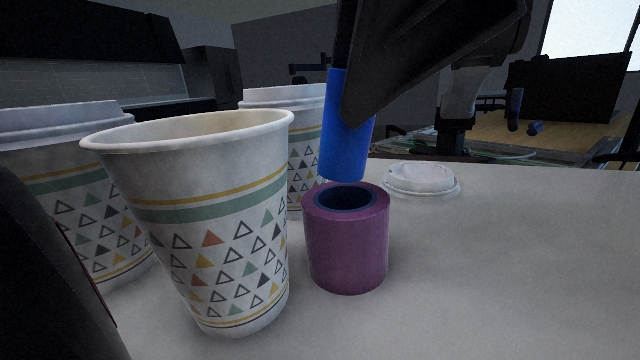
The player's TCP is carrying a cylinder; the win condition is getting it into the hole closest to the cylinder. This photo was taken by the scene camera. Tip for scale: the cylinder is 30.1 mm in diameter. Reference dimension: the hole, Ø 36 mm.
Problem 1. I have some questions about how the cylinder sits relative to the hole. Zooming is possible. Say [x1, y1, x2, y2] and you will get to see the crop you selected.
[290, 120, 420, 250]
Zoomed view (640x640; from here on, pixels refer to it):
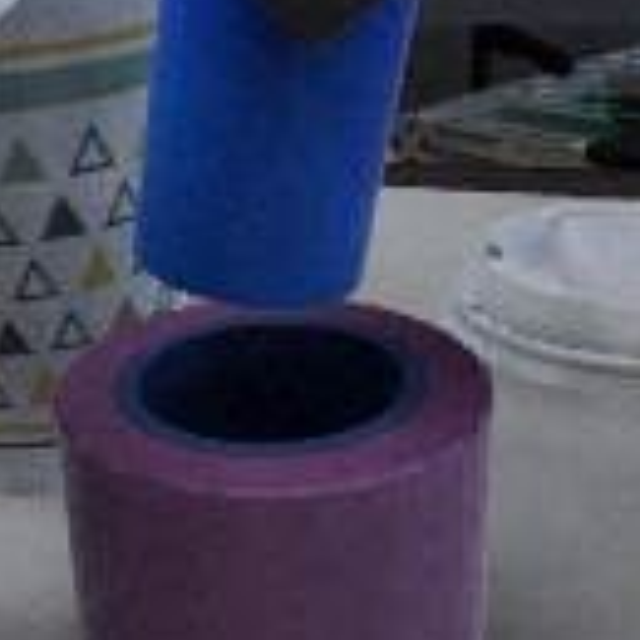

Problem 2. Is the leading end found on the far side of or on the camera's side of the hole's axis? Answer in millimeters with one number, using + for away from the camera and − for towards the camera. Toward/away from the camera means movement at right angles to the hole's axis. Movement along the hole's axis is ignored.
-0.8

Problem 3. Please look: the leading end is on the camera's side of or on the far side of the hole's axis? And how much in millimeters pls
camera's side, 0.8 mm

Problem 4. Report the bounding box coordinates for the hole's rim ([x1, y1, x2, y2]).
[137, 324, 404, 443]

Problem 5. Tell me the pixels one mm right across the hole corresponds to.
7.5

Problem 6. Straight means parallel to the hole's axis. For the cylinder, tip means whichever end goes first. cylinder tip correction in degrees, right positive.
11

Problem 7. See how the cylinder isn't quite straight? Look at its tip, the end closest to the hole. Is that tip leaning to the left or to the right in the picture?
Left

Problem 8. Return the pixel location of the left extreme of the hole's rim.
(135, 382)

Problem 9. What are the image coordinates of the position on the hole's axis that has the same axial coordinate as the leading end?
(264, 258)

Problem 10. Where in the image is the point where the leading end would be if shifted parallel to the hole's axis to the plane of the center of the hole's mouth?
(251, 381)

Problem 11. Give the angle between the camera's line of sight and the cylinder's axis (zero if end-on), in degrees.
68 degrees

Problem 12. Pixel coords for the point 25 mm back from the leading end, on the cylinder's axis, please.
(276, 70)

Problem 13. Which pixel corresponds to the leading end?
(246, 261)

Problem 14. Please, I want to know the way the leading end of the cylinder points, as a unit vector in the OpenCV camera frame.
[-0.11, 0.90, 0.41]

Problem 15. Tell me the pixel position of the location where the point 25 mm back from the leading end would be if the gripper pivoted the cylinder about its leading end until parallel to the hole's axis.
(238, 67)

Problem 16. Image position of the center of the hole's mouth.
(269, 377)

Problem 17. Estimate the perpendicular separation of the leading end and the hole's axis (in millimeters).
2.5 mm
